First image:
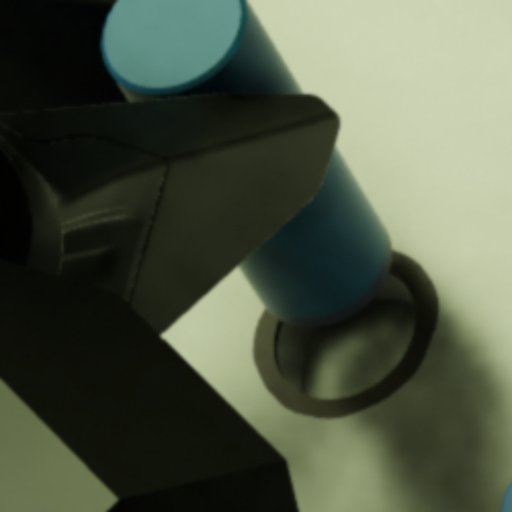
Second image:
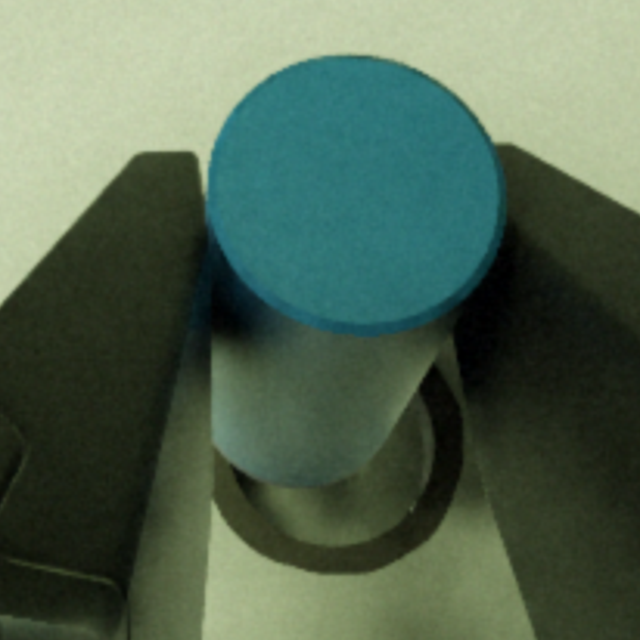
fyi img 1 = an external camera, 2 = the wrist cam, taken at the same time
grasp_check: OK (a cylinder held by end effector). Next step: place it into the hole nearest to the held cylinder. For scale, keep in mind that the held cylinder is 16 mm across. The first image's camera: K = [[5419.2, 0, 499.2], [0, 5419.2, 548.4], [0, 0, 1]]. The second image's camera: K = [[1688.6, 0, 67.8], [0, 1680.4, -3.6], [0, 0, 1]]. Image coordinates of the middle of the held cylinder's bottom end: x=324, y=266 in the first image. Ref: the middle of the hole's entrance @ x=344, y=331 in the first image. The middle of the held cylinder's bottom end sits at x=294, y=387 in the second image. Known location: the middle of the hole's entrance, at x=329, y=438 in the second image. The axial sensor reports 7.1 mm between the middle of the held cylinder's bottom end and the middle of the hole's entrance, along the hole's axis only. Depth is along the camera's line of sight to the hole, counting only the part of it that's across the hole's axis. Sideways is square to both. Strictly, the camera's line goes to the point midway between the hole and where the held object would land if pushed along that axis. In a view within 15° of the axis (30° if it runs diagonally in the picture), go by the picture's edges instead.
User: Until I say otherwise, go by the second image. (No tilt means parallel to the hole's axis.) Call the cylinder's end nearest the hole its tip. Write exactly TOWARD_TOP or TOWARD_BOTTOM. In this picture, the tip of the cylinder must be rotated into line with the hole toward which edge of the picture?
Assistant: TOWARD_TOP
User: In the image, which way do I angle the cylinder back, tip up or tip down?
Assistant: Tip up
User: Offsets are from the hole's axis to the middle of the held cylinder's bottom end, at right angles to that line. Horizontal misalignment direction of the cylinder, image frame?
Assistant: left
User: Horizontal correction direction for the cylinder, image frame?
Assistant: right
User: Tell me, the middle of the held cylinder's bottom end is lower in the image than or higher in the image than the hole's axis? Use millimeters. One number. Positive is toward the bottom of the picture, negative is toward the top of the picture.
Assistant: -3.1
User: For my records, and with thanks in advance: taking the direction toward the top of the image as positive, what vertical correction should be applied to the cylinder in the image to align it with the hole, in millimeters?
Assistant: -3.1 mm
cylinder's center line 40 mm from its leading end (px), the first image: x=202, y=73
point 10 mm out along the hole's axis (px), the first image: x=309, y=288
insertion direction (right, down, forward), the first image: [0.35, 0.44, 0.82]
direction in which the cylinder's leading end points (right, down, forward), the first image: [0.29, 0.46, 0.84]
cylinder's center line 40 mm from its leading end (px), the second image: x=341, y=237
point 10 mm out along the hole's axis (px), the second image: x=337, y=421
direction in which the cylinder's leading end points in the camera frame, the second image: [0.05, 0.43, 0.90]
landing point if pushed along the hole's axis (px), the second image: x=291, y=401
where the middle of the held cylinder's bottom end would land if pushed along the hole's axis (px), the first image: x=349, y=297
